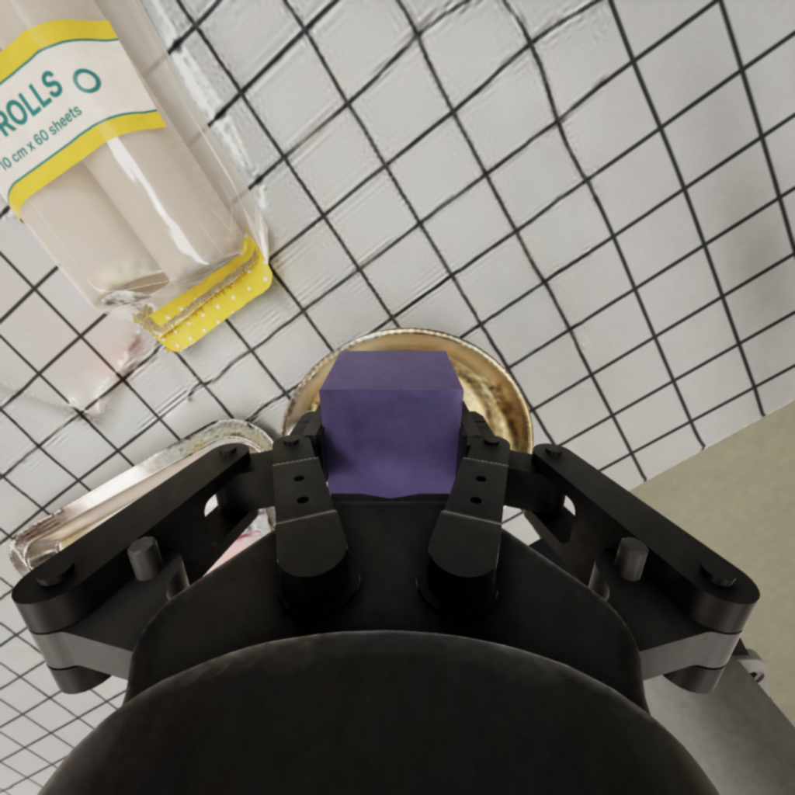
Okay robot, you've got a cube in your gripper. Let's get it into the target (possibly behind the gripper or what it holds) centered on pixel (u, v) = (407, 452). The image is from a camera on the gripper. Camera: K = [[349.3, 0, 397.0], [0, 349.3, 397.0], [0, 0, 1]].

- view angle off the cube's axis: 23.3°
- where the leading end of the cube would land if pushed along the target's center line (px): (393, 394)
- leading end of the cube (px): (393, 398)
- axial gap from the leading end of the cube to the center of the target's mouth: 7.0 mm
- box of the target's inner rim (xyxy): [288, 336, 527, 546]
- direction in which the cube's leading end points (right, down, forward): [0.00, -0.39, 0.92]
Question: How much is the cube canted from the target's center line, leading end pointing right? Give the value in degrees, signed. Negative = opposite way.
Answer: -0.5
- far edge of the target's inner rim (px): (406, 549)
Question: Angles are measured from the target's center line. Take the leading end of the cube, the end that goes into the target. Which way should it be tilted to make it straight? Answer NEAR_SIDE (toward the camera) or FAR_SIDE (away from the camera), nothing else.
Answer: FAR_SIDE
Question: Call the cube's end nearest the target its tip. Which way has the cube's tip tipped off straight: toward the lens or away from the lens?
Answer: Toward the lens, by 4.4°.
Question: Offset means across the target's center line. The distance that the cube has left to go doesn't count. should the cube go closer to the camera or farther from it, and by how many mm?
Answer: farther from the camera, 35.2 mm
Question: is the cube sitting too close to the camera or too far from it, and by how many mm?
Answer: too close to the camera, 35.2 mm
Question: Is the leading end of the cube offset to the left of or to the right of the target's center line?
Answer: left
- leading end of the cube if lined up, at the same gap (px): (407, 459)
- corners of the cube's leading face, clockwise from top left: (339, 350), (446, 350), (441, 440), (346, 440)
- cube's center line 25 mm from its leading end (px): (392, 420)
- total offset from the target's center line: 36.0 mm
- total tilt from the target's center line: 4.5°
